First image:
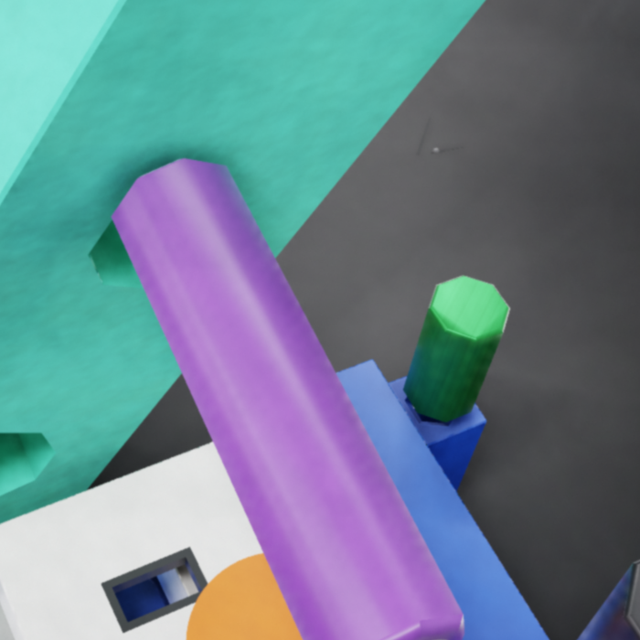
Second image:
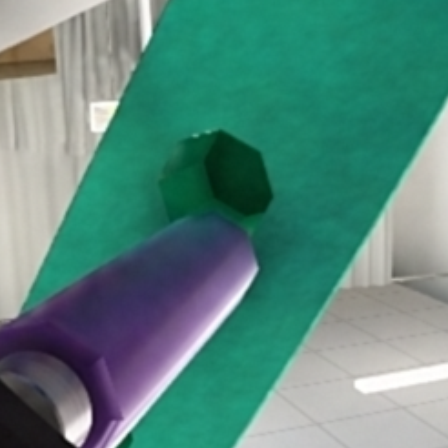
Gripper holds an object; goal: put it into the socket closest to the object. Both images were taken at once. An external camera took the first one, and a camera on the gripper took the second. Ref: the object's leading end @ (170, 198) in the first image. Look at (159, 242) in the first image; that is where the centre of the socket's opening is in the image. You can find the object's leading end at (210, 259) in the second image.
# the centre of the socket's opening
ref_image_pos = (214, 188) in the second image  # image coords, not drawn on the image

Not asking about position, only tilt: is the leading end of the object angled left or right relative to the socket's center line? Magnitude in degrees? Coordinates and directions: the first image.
Left, 0.4°
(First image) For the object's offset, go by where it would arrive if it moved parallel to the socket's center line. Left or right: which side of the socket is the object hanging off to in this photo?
right
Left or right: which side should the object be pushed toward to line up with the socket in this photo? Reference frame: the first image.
left
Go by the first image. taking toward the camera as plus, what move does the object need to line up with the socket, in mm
-13 mm
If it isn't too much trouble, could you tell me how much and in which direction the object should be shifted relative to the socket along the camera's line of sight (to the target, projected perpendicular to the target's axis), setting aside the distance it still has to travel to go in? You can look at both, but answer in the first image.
13 mm away from the camera
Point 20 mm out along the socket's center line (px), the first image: (205, 342)
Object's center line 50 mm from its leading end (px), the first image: (310, 482)
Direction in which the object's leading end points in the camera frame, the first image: [-0.39, -0.77, 0.51]
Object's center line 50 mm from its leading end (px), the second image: (119, 336)
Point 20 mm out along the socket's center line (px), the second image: (186, 203)
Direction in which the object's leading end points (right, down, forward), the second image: [0.38, -0.29, 0.88]
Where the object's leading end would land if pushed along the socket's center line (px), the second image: (213, 256)
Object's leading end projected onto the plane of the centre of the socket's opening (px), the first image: (164, 184)
